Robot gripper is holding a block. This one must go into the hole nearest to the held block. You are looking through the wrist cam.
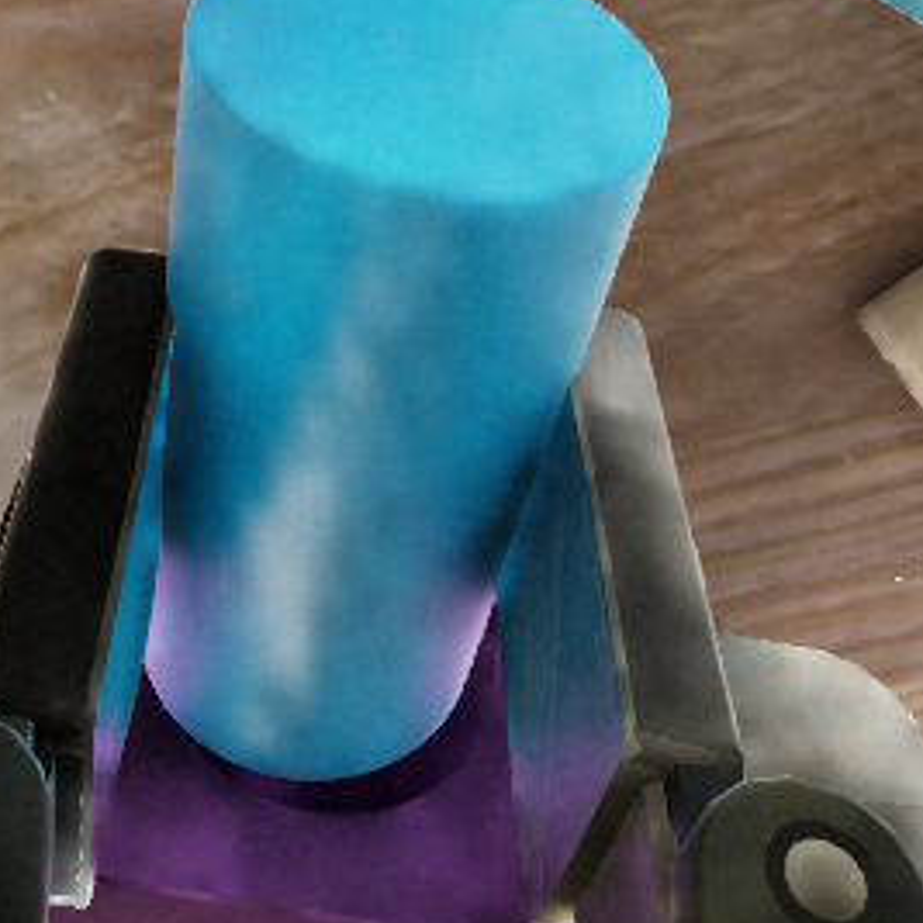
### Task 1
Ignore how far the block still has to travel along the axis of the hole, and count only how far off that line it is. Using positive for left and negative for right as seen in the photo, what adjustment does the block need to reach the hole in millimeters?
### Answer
-2.5 mm

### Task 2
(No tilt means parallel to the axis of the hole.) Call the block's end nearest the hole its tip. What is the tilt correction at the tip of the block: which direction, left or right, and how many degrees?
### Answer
Left, 4°

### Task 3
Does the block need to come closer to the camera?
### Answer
No.

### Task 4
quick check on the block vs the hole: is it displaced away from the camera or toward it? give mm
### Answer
toward the camera, 2.2 mm

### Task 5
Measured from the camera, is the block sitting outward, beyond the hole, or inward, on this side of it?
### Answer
Inward
